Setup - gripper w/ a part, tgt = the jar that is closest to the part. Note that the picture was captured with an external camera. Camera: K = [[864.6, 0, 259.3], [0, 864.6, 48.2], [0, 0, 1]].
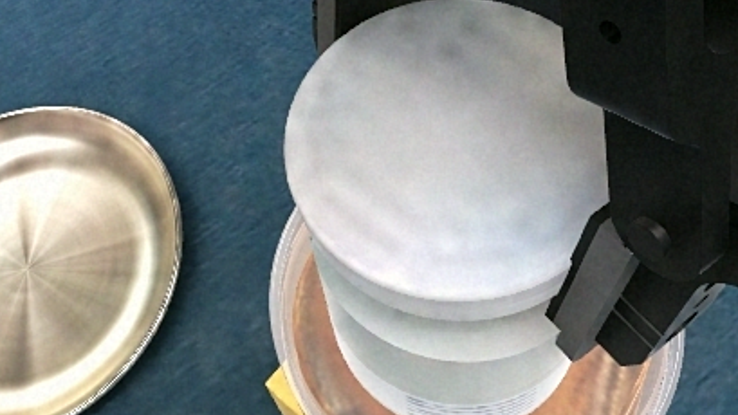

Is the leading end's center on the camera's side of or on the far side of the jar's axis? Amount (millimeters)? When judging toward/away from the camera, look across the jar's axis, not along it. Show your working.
Leading end at (452, 161), jar at (453, 213)
Gap along the axis ≈ 7.2 mm
Pushed straight on, it lands at (452, 182)
Its miss has a component of 31.0 px away from the camera
Scale that way ≈ 5.42 px/mm
Offset = 31.0 / 5.42 = 5.7 mm
Answer: 5.7 mm to the far side
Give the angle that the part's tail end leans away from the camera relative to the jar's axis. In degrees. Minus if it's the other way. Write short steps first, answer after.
Leading end at (452, 161)
10 mm back along its center line: (449, 131)
If it were straight, that would be at (452, 128)
The difference has a component of 2.5 px towards the camera
At about 5.61 px/mm, that's 2.5 / 5.61 = 0.4 mm
Its tail end leans asin(0.4 / 10) = 2° that way, so its leading end points away from the camera
Answer: -2
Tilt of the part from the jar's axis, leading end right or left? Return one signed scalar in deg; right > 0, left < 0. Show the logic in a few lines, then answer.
Leading end at (452, 161)
10 mm back along its center line: (449, 131)
If it were straight, that would be at (452, 128)
The difference has a component of 3.6 px left
At about 6.7 px/mm, that's 3.6 / 6.7 = 0.5 mm
Its tail end leans asin(0.5 / 10) = 3° that way, so its leading end points right
Answer: +3
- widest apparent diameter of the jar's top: 301 px
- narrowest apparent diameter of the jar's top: 265 px
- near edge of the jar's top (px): (451, 363)
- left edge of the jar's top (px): (307, 205)
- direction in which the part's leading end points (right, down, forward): [0.23, 0.56, 0.80]
